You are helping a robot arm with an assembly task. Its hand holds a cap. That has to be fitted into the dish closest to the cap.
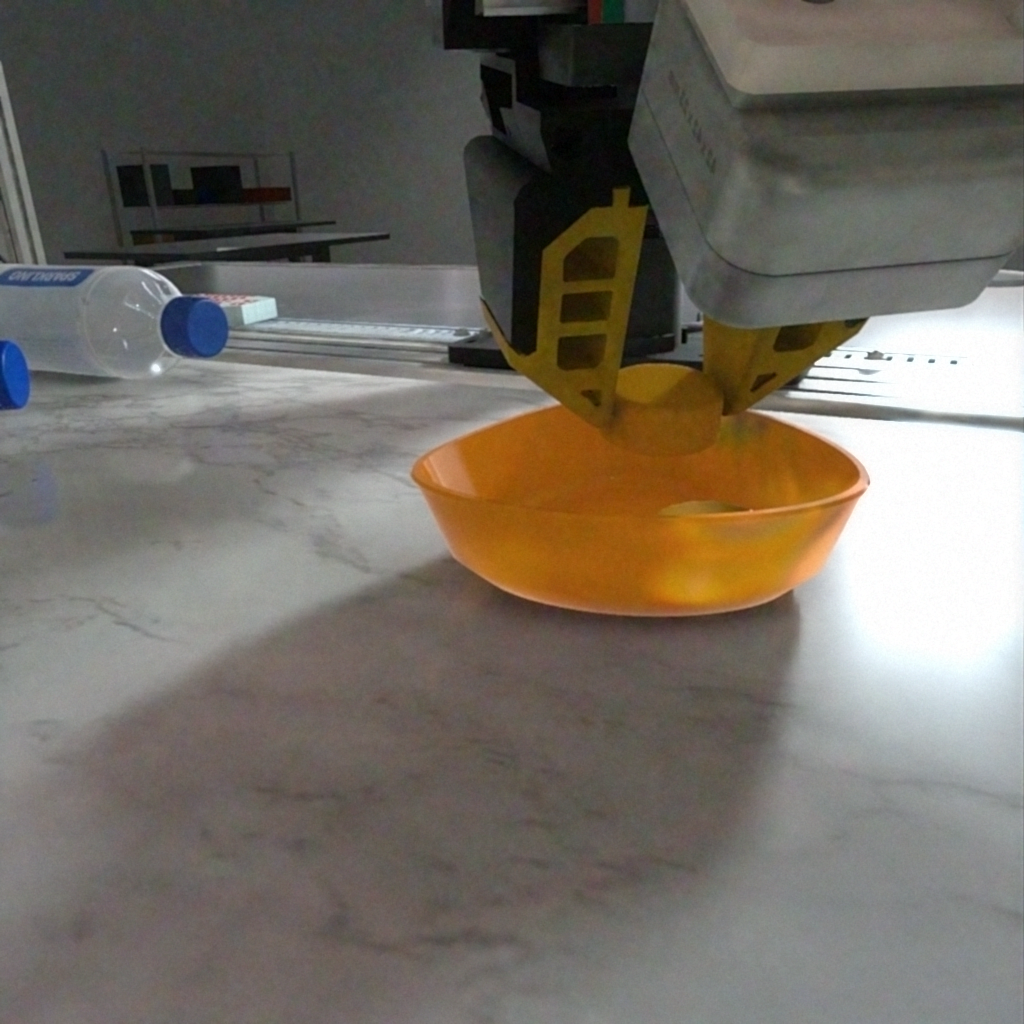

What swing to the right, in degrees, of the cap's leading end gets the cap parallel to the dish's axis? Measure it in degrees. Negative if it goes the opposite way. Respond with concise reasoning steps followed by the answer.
Leading end at (658, 429)
10 mm back along its center line: (661, 392)
If it were straight, that would be at (659, 390)
The difference has a component of 1.7 px to the right
At about 4.12 px/mm, that's 1.7 / 4.12 = 0.4 mm
Its top leans asin(0.4 / 10) = 2° that way, so its leading end points to the left
=> +2

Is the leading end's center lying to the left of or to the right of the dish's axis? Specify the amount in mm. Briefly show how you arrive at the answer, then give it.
Leading end at (658, 429), dish at (633, 448)
Gap along the axis ≈ 6.5 mm
Pushed straight in, it lands at (657, 454)
Its miss has a component of 24.1 px to the right
Scale that way ≈ 3.93 px/mm
Offset = 24.1 / 3.93 = 6.1 mm
=> 6.1 mm right

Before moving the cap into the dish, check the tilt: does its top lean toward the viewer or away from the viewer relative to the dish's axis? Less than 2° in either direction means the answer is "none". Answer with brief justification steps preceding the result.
Leading end at (658, 429)
10 mm back along its center line: (661, 392)
If it were straight, that would be at (659, 390)
The difference has a component of 1.7 px toward the viewer
At about 0.94 px/mm, that's 1.7 / 0.94 = 1.8 mm
Its top leans asin(1.8 / 10) = 10° that way, so its leading end points away from the viewer
=> Toward

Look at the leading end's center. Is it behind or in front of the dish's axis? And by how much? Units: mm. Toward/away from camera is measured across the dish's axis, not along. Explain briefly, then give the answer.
Leading end at (658, 429), dish at (633, 448)
Gap along the axis ≈ 6.5 mm
Pushed straight in, it lands at (657, 454)
Its miss has a component of 4.9 px toward the viewer
Scale that way ≈ 1.16 px/mm
Offset = 4.9 / 1.16 = 4.2 mm
=> 4.2 mm in front

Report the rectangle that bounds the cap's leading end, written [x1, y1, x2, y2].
[597, 404, 719, 457]

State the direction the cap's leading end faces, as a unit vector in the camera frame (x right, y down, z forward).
[0.02, 0.85, 0.53]
